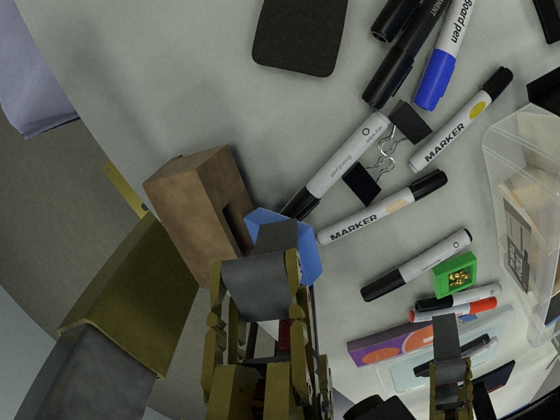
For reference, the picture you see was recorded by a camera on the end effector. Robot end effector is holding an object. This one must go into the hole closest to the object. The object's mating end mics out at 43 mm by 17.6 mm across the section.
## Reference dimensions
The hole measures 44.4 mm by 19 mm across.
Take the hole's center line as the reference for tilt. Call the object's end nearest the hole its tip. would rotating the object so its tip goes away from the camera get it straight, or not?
no
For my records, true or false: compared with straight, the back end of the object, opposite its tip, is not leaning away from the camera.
True
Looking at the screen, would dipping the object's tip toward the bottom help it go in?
Yes
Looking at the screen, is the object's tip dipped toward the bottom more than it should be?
No
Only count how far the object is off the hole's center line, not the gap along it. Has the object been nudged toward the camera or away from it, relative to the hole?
Away from it
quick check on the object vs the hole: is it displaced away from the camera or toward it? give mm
away from the camera, 18.0 mm
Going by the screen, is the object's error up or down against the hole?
The error is down on the screen.
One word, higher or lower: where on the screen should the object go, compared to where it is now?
higher
